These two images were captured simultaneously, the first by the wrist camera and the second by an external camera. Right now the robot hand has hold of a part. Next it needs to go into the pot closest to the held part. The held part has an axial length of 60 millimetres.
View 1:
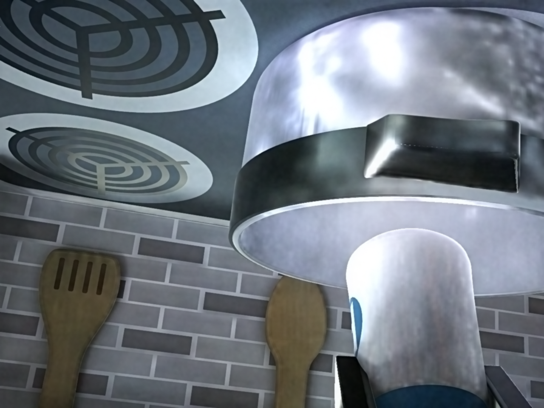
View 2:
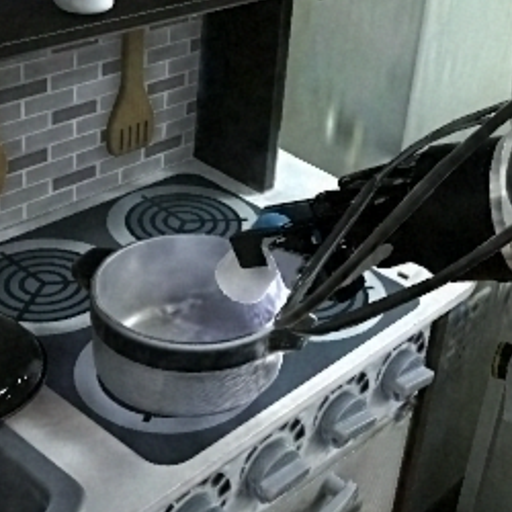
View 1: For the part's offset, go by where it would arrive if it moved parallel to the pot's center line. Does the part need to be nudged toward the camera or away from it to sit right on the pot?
Away from it

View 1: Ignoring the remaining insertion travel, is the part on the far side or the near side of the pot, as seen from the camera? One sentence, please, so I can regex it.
It is on the near side.

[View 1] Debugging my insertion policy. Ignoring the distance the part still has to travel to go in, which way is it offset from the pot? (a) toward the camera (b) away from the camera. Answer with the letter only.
a

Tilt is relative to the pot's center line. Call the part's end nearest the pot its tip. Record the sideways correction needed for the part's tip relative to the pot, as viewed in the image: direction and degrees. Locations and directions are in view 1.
Right, 7°

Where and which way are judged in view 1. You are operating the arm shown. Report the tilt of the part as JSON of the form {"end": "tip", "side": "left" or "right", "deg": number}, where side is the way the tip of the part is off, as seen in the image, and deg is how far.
{"end": "tip", "side": "left", "deg": 7}

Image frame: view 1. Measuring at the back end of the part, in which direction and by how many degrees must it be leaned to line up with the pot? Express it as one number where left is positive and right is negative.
+7°

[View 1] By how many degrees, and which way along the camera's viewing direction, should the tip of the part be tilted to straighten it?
26° toward the camera

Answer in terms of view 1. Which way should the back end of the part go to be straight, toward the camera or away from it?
Away from the camera, by 26°.

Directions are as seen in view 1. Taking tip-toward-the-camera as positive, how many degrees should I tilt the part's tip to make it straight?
26 degrees

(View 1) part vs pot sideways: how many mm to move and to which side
2 mm, right
